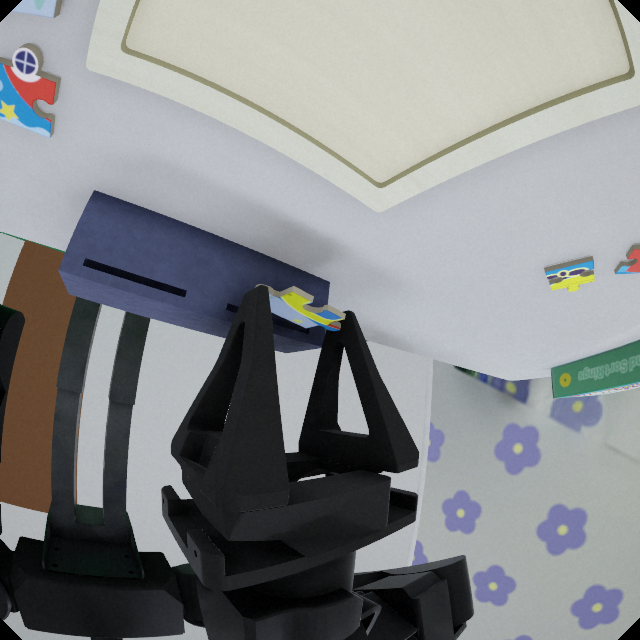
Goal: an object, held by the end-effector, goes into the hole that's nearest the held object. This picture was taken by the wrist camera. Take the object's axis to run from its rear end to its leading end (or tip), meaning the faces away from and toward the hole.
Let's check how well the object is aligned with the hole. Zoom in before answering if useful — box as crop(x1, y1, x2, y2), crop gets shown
crop(170, 220, 360, 410)
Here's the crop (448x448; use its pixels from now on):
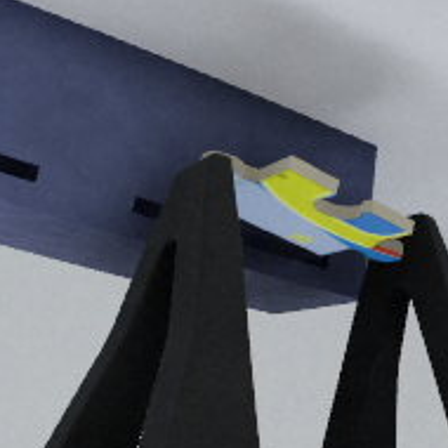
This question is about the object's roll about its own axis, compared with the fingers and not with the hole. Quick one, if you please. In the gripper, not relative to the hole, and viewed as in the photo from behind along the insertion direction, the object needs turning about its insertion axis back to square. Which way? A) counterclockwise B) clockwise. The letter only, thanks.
A
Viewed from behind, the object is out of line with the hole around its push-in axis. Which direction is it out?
Clockwise
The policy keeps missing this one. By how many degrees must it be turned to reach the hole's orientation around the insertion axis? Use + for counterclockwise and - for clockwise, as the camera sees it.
7°
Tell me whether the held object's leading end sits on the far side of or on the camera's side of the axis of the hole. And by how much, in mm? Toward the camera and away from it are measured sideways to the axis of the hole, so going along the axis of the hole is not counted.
Far side, 3.8 mm
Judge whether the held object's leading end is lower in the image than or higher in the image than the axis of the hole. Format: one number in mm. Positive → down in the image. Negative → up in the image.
-0.1
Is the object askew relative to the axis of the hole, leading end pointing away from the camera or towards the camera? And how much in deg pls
0°
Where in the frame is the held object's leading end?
(267, 224)
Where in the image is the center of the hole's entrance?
(237, 235)
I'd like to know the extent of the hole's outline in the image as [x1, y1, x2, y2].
[132, 196, 329, 269]
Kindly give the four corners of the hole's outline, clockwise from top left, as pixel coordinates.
(135, 196), (329, 255), (327, 269), (132, 212)
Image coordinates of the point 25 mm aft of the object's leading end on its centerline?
(343, 200)
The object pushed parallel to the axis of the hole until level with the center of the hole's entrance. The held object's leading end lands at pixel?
(251, 230)
